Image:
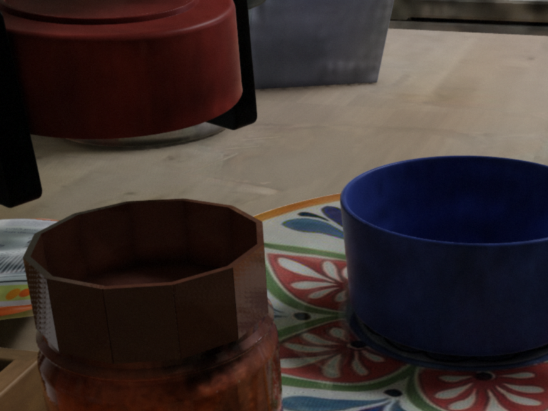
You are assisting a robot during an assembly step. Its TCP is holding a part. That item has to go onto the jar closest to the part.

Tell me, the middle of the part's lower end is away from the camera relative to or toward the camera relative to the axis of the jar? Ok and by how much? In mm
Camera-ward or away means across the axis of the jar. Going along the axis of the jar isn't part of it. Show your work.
Bottom at (110, 91), jar at (148, 238)
Gap along the axis ≈ 27.1 mm
Pushed straight on, it lands at (125, 209)
Its miss has a component of 31.2 px away from the camera
Scale that way ≈ 1.61 px/mm
Offset = 31.2 / 1.61 = 19.4 mm
Answer: away, 19.4 mm

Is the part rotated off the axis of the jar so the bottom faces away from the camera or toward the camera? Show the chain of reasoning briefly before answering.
If it were straight, the part would be seen about 77° from end-on
It's seen about 71° from end-on
Its top leans 77 - 71 = 6° toward the camera, so its bottom points away from the camera
Answer: away
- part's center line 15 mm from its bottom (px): (102, 21)
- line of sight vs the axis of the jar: 68°
